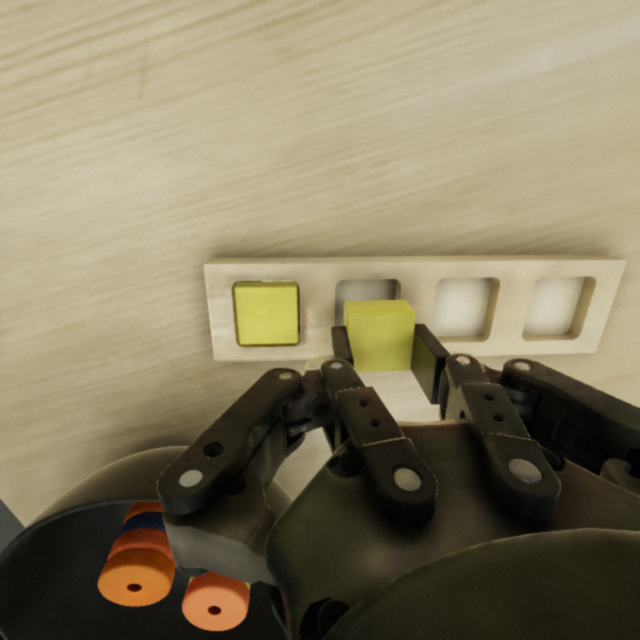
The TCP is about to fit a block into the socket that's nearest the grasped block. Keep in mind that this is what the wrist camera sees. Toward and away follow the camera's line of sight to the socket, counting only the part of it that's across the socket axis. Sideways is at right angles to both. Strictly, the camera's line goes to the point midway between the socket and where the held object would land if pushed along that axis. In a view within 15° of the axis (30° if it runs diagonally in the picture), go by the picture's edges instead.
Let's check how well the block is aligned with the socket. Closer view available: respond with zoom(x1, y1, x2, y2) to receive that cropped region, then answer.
zoom(280, 240, 440, 400)
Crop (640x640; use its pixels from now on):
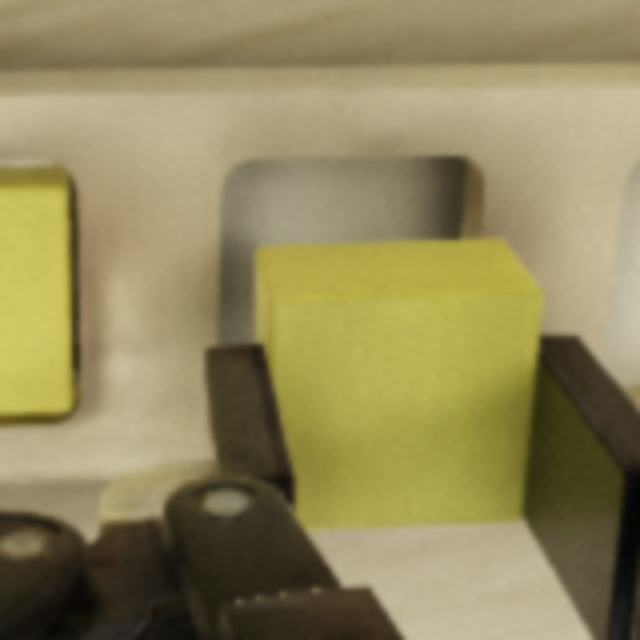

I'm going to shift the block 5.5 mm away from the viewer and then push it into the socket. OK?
Not yet. That move goes the wrong way. Move the block 5.5 mm toward the viewer. Then guide it straight in.
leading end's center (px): (375,352)
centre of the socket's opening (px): (347,293)
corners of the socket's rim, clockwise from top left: (221,159), (488,155), (464,416), (216,422)
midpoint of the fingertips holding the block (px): (385,410)
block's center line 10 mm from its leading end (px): (390,387)
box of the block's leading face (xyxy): [252, 235, 505, 463]
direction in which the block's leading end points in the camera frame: [-0.04, -0.40, 0.92]
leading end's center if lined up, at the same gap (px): (359,315)
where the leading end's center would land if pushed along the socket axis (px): (363,328)
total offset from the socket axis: 5.6 mm
